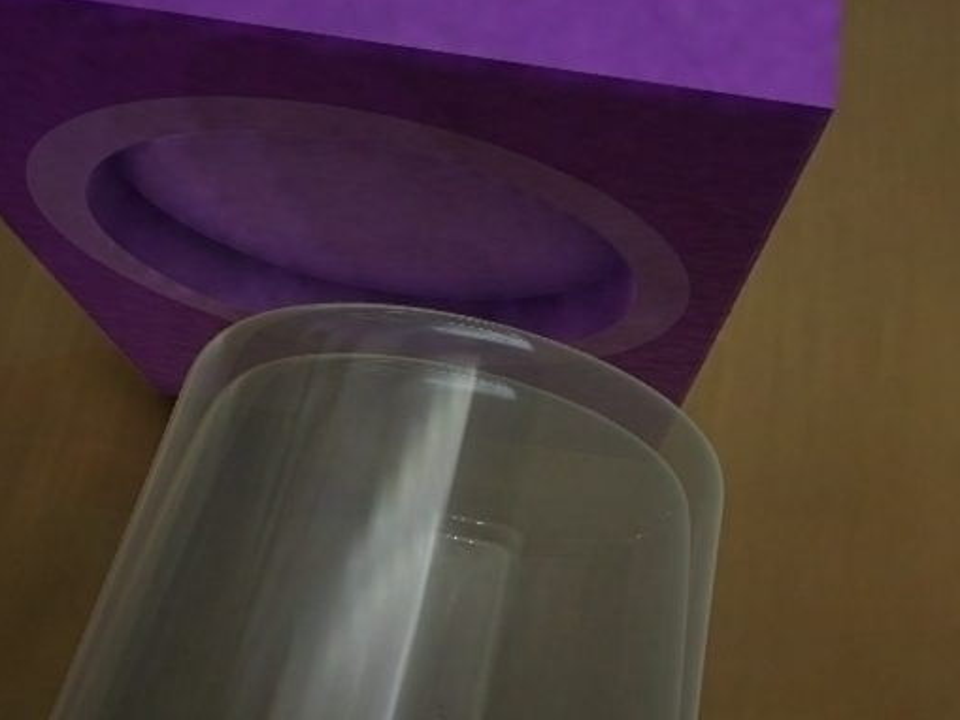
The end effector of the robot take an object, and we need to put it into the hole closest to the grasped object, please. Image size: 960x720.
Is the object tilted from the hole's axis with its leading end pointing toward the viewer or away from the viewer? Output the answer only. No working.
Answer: Away
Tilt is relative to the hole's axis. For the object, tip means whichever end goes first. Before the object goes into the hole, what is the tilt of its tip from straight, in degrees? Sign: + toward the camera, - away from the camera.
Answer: -7°
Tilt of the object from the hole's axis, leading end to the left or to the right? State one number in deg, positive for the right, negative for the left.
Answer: 5
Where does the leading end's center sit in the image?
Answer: (464, 420)
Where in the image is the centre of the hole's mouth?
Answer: (367, 261)
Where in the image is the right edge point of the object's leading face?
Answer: (704, 480)
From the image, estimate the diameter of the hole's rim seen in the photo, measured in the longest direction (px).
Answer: 559
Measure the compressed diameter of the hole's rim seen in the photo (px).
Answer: 195
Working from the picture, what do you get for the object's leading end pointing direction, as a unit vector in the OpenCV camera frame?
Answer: [0.18, -0.85, 0.50]
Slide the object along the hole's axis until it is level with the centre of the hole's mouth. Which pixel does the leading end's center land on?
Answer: (487, 279)
